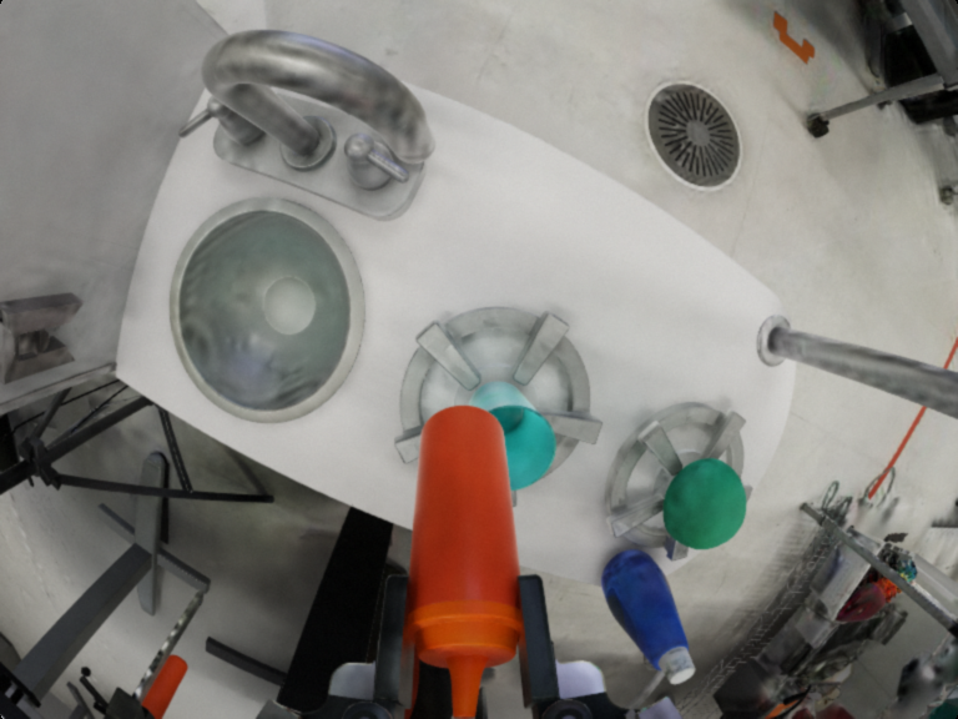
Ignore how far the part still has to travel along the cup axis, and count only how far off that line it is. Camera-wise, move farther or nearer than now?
Farther

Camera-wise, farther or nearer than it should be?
Nearer

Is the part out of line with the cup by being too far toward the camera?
Yes

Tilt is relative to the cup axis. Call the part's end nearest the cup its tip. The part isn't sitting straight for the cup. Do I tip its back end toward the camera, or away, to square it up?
Toward

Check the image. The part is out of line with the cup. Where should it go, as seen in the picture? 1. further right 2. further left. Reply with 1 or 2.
1

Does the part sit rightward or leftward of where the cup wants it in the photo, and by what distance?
Leftward, 20 mm
